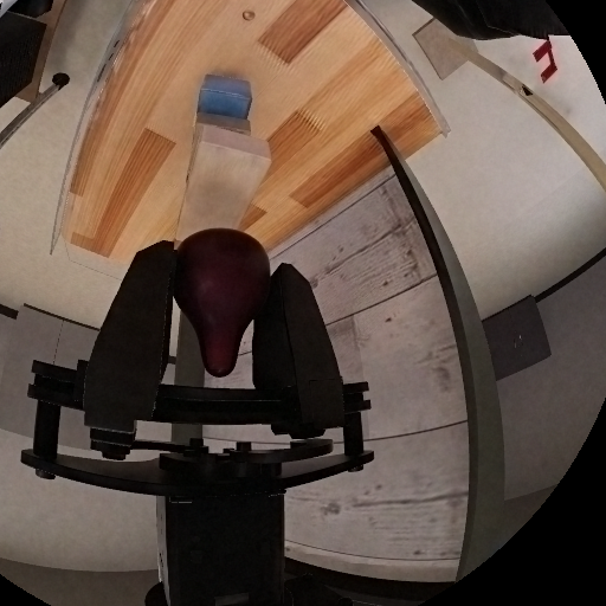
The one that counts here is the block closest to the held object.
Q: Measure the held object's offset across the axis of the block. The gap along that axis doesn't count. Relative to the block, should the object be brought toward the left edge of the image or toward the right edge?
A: It should be brought toward the left edge.
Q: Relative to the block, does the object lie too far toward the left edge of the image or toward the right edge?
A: It lies too far toward the right edge.
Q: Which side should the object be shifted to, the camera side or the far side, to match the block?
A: The far side, 10 mm.
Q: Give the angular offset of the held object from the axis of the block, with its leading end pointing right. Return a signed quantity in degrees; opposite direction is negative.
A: -1
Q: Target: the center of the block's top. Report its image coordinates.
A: (215, 207)
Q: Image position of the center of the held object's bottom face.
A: (221, 248)
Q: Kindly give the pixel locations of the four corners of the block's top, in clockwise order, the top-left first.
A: (199, 142), (273, 162), (227, 250), (174, 240)
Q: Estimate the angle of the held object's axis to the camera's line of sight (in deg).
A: 55°
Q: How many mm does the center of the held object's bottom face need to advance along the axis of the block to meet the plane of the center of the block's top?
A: 30 mm
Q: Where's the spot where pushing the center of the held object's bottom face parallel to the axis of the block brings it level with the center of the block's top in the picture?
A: (223, 190)
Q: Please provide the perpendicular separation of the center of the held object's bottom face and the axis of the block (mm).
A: 11 mm
